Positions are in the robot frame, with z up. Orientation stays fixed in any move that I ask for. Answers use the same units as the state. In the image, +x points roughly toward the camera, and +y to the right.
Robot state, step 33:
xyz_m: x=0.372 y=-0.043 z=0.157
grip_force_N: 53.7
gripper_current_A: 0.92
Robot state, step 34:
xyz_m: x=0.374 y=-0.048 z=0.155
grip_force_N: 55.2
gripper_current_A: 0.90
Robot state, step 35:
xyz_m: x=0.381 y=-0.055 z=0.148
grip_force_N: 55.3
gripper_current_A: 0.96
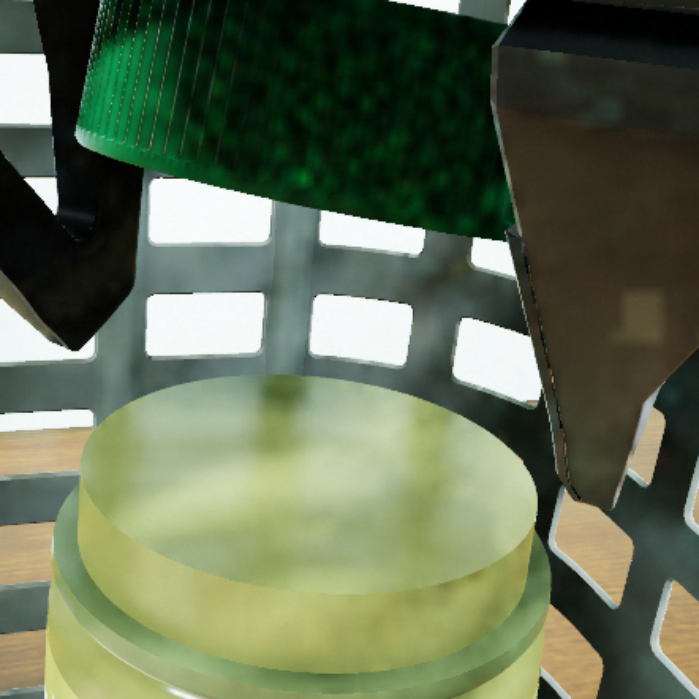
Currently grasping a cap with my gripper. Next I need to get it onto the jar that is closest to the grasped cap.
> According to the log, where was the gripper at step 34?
x=0.374 y=-0.048 z=0.155

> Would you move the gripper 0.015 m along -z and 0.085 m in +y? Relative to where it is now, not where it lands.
x=0.000 y=0.085 z=-0.015

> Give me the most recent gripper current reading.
0.96 A
